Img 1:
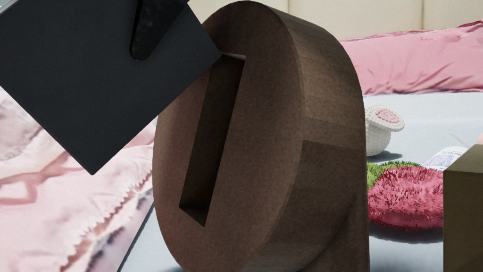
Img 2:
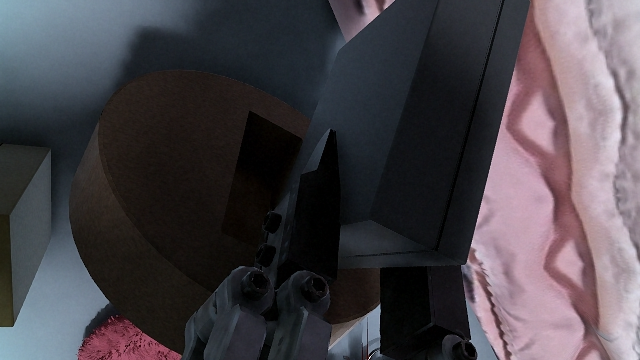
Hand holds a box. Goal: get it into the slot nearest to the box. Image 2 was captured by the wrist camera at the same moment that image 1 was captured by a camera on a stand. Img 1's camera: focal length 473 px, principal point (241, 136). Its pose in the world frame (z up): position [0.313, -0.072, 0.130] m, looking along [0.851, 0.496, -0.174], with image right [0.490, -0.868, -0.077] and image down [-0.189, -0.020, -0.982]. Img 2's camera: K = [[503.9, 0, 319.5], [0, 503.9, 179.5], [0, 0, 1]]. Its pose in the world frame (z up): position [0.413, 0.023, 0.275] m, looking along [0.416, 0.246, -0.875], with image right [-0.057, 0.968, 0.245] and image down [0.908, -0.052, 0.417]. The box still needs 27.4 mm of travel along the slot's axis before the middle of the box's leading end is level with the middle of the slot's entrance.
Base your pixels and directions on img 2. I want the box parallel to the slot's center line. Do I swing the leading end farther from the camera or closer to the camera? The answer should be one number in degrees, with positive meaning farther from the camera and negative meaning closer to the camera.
-35
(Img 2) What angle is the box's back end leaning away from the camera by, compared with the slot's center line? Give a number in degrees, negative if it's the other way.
-35
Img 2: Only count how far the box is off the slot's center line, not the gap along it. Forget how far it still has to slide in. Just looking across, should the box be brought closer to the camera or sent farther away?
farther away
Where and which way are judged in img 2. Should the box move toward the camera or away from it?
away
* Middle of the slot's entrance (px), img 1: (210, 136)
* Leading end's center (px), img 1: (149, 108)
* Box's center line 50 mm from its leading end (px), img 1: (77, 20)
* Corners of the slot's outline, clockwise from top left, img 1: (215, 51), (246, 55), (204, 227), (178, 207)
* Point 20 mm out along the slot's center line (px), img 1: (172, 129)
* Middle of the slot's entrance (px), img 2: (269, 177)
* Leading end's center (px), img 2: (335, 154)
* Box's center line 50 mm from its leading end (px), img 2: (414, 116)
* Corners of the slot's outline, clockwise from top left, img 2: (249, 110), (302, 138), (295, 265), (220, 232)
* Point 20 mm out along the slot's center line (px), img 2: (294, 142)
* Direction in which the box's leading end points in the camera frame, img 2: [-0.42, 0.17, 0.89]
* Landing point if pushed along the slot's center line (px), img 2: (297, 202)
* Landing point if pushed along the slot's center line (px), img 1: (200, 118)
